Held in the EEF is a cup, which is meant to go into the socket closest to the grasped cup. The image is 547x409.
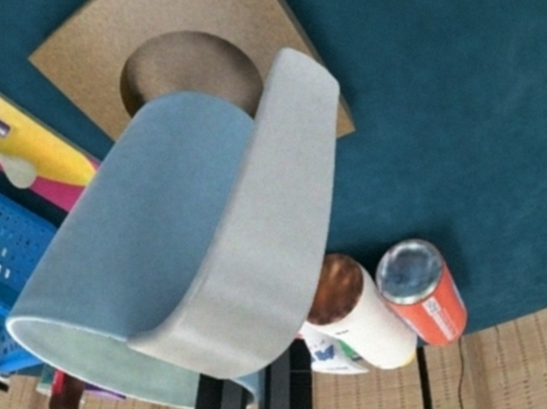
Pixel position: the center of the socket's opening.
[190, 96]
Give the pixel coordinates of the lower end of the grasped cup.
[198, 147]
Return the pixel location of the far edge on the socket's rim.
[181, 148]
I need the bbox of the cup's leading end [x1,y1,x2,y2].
[132, 89, 267, 194]
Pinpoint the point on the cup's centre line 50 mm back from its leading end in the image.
[169, 239]
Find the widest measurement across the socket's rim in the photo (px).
145 px
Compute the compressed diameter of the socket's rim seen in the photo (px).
117 px
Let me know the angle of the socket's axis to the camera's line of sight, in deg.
37°
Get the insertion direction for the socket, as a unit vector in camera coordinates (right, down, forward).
[0.06, -0.71, 0.70]
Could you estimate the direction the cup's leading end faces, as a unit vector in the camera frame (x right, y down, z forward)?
[0.16, -0.70, 0.70]
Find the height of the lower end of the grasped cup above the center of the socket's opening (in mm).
26.0 mm
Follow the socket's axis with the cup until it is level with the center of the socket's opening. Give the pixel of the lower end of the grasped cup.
[204, 112]
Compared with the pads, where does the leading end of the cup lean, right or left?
right
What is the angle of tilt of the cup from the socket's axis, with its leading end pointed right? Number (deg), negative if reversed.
6
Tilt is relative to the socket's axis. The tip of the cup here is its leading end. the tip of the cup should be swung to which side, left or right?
left
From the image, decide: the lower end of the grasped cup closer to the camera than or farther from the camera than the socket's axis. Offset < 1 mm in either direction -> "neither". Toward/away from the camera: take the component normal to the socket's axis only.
farther
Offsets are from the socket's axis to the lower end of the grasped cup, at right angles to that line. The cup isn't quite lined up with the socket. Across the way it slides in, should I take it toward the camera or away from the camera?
toward
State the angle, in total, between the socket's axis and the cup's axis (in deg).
6°
